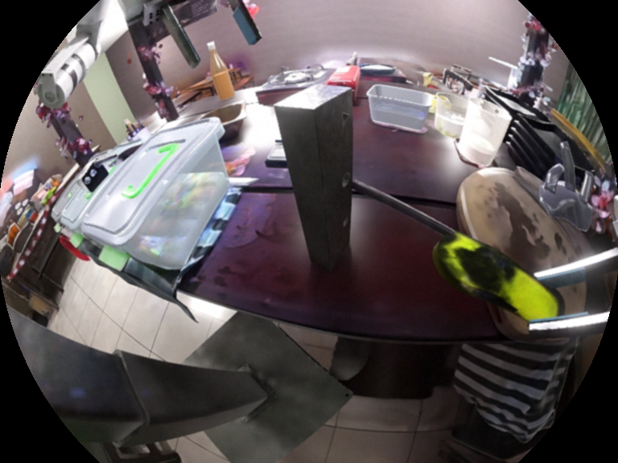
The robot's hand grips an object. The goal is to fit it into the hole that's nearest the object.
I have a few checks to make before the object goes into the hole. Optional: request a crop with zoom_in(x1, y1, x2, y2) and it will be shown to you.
zoom_in(320, 140, 420, 240)
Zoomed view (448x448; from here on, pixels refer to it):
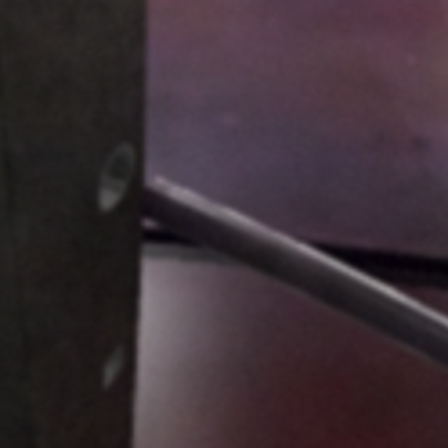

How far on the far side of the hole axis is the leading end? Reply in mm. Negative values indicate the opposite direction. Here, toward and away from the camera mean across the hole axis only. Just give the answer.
+1

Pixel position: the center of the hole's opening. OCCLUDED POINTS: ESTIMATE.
(116, 178)

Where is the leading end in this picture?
(147, 197)

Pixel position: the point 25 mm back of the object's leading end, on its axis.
(267, 250)

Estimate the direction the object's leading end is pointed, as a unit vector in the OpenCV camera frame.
[-0.81, -0.45, 0.37]

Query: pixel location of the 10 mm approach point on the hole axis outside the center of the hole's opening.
(163, 195)

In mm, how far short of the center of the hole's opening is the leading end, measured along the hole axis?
7 mm

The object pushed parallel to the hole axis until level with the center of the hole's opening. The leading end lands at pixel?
(116, 186)

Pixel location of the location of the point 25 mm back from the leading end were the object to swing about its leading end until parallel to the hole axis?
(270, 242)
